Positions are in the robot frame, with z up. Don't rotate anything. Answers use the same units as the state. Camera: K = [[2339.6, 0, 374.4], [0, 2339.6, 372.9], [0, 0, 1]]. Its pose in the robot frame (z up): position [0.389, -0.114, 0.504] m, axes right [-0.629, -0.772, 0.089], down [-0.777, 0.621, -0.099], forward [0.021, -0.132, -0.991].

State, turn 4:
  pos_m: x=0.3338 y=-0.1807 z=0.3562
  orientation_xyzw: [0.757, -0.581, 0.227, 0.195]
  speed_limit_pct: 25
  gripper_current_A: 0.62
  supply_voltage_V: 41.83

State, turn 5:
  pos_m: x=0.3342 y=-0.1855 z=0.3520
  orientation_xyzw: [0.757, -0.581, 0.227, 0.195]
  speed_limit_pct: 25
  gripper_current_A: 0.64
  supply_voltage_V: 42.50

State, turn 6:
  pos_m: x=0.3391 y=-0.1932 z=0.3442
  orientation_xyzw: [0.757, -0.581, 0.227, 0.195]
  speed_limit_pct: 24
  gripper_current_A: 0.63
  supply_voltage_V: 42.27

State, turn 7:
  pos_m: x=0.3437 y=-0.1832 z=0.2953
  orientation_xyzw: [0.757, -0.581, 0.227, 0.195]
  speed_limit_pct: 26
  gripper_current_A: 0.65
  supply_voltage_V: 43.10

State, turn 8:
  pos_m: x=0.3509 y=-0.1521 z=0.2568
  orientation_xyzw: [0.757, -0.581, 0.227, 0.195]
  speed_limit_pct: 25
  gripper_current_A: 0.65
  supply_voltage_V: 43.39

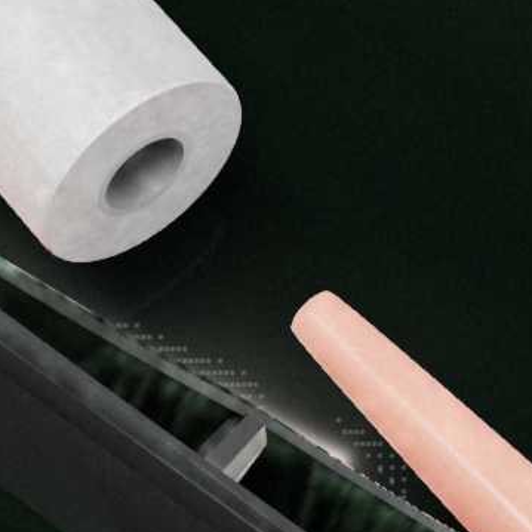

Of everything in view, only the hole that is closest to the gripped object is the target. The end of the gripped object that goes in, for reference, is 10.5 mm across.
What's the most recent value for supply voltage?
43.39 V
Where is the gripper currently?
x=0.3509 y=-0.1521 z=0.2568
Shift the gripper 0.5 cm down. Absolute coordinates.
x=0.3509 y=-0.1521 z=0.2518
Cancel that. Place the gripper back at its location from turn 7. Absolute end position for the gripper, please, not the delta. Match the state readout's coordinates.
x=0.3437 y=-0.1832 z=0.2953
